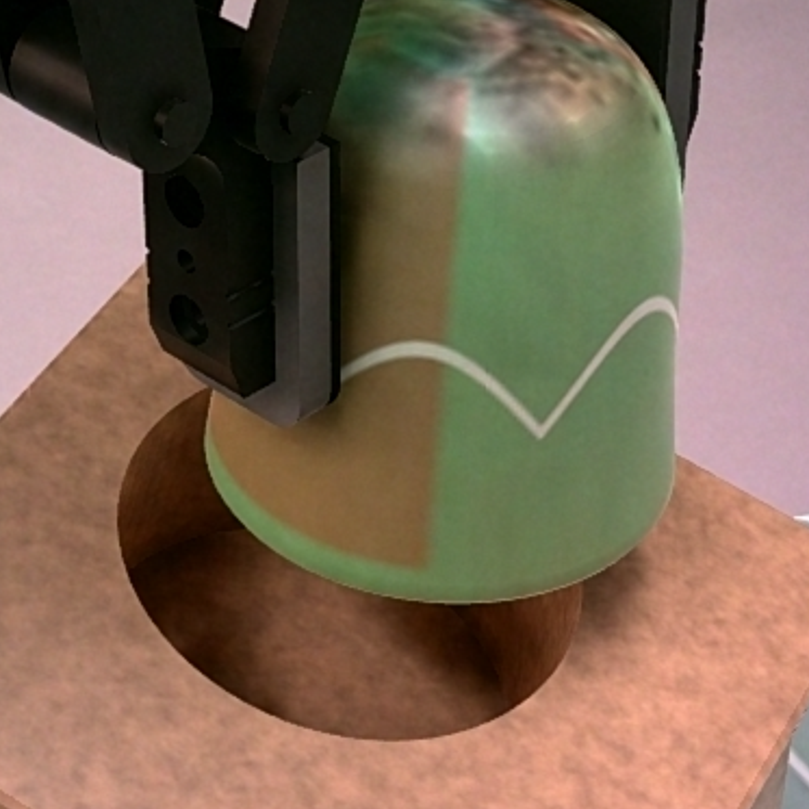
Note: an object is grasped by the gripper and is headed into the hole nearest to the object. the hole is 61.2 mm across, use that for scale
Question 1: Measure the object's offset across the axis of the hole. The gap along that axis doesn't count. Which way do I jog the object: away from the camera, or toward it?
toward
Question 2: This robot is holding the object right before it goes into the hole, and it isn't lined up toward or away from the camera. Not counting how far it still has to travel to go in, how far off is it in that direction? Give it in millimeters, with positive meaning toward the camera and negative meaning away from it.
-12.0 mm
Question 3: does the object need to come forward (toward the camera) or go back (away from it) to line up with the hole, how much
forward, 12.0 mm
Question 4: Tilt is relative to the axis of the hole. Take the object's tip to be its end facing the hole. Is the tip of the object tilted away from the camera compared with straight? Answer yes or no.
no
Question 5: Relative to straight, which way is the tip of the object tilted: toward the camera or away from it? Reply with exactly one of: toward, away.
toward
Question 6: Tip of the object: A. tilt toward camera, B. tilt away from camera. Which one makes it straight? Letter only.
B
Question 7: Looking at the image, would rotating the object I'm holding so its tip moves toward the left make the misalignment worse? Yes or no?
No
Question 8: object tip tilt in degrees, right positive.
13
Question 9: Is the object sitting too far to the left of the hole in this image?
No
